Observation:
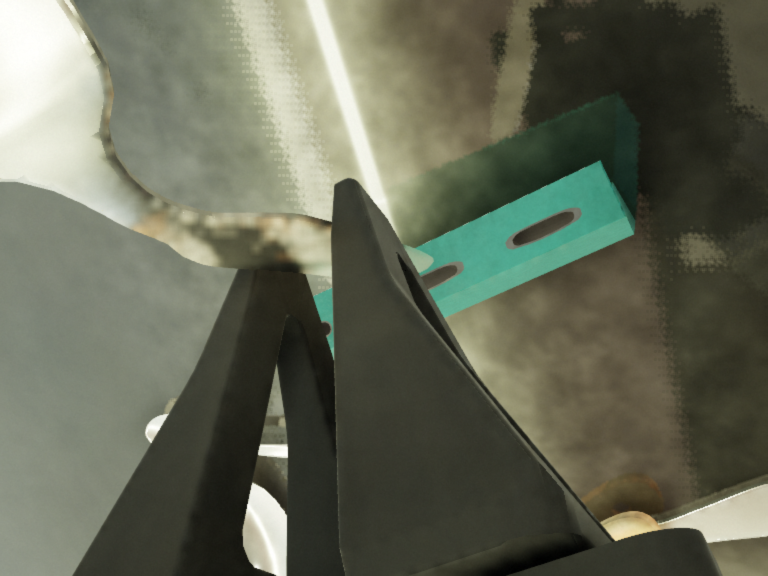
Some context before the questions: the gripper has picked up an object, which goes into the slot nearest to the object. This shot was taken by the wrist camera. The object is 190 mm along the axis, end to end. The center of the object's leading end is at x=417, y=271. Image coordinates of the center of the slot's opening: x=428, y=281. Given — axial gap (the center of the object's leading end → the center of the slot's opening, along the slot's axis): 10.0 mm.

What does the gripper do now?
Shift the object 1.8 mm toward the bottom of the picture. Then slide it straight in.
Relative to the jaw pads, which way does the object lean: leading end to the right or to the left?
Right
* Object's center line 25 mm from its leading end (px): x=383, y=262
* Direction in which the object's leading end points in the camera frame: [0.33, 0.05, 0.94]
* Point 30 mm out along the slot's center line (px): x=389, y=273
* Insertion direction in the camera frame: [0.34, 0.05, 0.94]
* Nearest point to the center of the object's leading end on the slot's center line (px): x=417, y=278
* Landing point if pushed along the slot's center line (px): x=429, y=274
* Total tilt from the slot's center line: 0°
